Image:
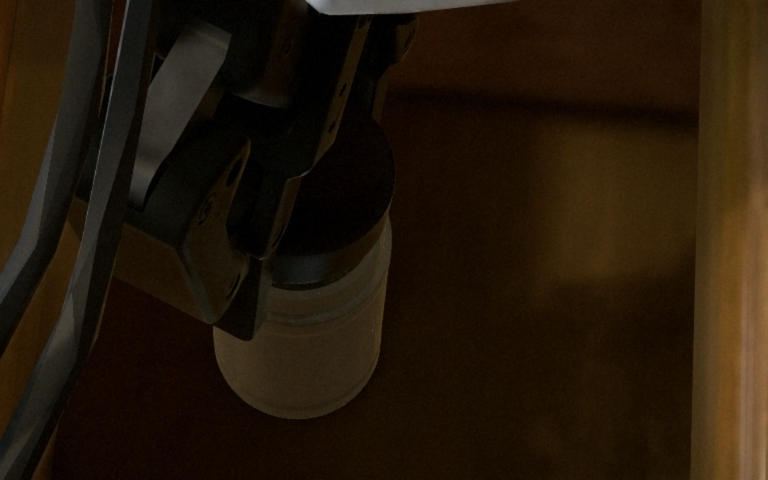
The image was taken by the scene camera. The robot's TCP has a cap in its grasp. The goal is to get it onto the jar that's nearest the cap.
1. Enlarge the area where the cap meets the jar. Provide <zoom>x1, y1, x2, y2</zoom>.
<zoom>110, 90, 430, 410</zoom>
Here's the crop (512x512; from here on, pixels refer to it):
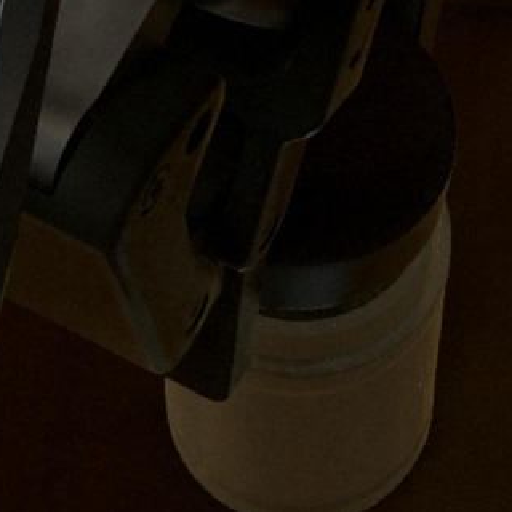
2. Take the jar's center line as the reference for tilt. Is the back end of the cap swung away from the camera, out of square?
Yes
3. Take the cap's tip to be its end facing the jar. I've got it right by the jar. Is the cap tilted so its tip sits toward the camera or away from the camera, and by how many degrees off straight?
Tip toward the camera, 11°
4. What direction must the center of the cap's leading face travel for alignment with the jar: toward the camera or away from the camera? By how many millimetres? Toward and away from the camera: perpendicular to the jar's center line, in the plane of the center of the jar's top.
Toward, 1.2 mm
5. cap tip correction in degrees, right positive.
7
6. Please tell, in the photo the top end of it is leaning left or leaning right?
right
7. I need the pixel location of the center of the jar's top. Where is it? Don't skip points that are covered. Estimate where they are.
[300, 201]
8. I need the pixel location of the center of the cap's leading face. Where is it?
[280, 167]
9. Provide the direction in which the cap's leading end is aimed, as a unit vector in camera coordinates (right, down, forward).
[-0.14, 0.52, 0.84]
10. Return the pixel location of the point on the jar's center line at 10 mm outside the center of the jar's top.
[299, 174]
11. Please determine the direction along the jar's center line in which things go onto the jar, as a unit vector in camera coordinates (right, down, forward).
[-0.03, 0.35, 0.94]
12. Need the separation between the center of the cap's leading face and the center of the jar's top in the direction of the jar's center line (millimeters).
9.6 mm
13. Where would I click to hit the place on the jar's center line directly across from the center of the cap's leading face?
[299, 175]
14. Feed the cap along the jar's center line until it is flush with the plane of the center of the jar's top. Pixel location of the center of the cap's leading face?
[281, 194]
